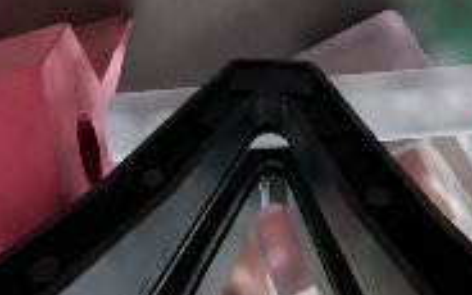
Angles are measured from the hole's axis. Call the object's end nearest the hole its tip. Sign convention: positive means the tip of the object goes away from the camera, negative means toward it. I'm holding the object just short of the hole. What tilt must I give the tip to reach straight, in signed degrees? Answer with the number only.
4
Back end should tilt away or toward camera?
toward
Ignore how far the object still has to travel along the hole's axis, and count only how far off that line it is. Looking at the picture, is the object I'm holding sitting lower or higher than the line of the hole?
higher
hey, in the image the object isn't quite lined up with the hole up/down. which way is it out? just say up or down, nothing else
up
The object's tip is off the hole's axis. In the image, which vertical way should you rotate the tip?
Down
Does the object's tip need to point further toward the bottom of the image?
Yes
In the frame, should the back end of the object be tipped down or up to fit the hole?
up
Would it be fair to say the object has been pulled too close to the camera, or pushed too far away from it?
pushed
